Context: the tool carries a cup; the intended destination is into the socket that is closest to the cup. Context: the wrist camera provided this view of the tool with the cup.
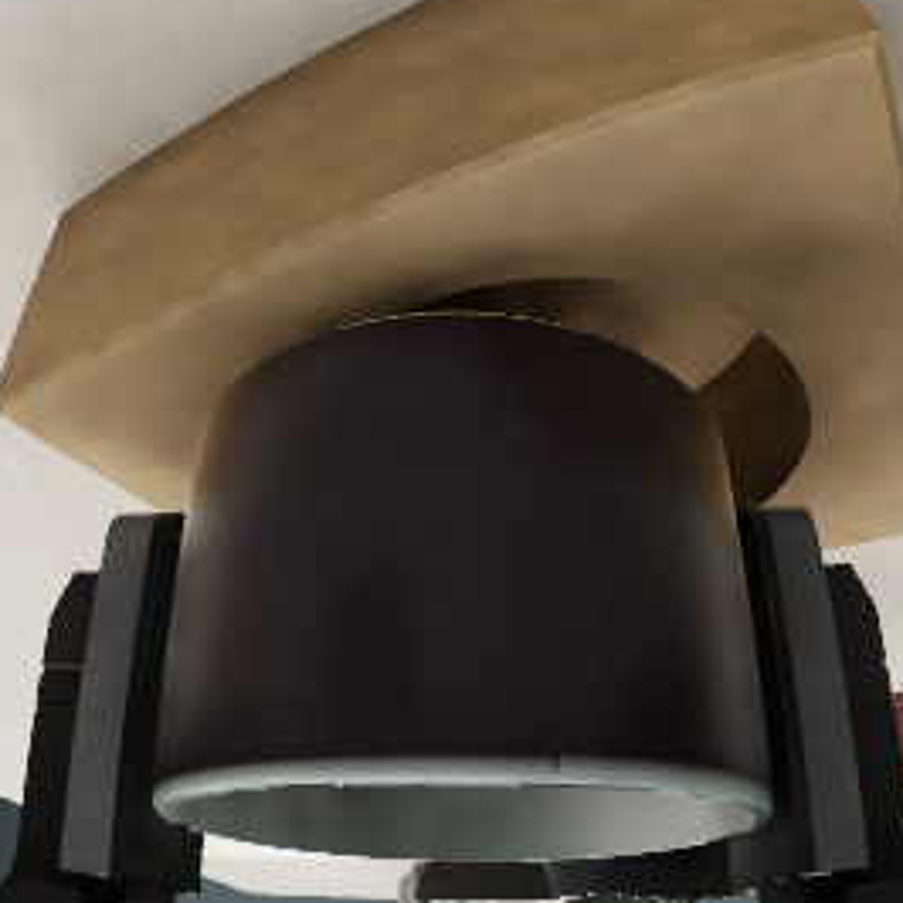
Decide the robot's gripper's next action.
Shift the cup 10.9 mm right and 3.2 mm away from the camera. Then guide it straight in.

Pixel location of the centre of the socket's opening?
(557, 456)

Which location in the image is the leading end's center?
(460, 465)

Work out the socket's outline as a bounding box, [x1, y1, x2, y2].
[300, 279, 810, 566]

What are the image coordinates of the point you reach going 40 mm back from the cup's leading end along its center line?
(457, 831)

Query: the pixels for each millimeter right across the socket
8.6

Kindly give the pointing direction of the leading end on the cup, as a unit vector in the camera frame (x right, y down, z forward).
[0.00, -0.93, 0.37]

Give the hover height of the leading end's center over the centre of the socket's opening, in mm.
2.9 mm

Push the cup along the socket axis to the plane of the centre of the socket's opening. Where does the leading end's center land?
(461, 443)

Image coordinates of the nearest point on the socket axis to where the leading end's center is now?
(558, 478)
